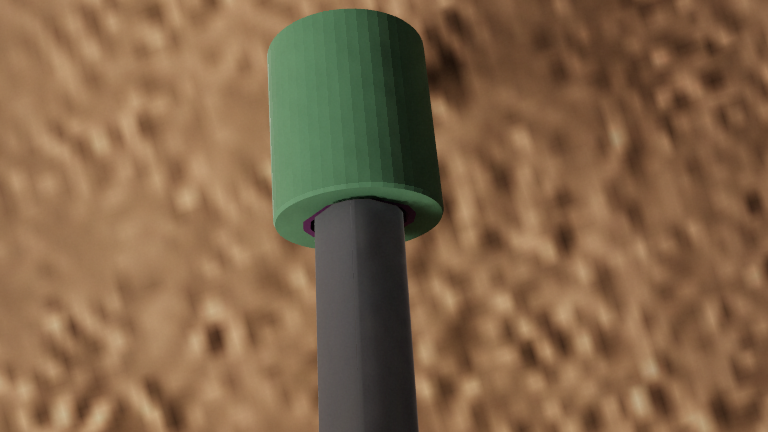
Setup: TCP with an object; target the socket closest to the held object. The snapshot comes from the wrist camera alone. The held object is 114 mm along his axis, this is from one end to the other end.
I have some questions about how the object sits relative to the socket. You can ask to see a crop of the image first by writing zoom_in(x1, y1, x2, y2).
zoom_in(160, 62, 530, 432)
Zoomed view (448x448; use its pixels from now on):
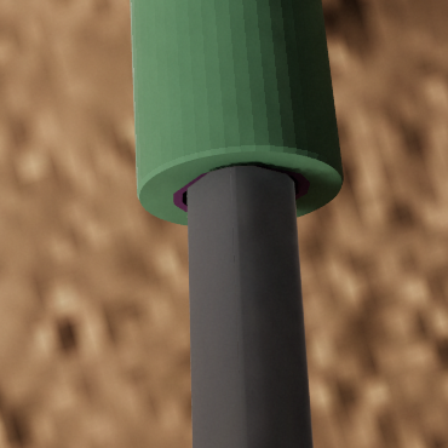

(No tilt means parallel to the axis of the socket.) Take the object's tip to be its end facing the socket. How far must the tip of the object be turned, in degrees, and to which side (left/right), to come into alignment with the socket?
2 degrees, left

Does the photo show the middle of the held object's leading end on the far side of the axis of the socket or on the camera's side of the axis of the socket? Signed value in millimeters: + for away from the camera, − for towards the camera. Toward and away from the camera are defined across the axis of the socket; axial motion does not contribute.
-3.2

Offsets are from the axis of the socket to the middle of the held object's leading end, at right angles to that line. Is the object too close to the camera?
Yes.

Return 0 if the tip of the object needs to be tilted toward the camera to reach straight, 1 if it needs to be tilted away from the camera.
0

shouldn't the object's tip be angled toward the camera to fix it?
yes
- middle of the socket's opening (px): (241, 193)
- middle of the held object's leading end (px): (240, 190)
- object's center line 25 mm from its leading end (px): (250, 407)
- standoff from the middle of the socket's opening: 0.8 mm
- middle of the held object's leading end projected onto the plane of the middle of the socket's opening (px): (239, 183)
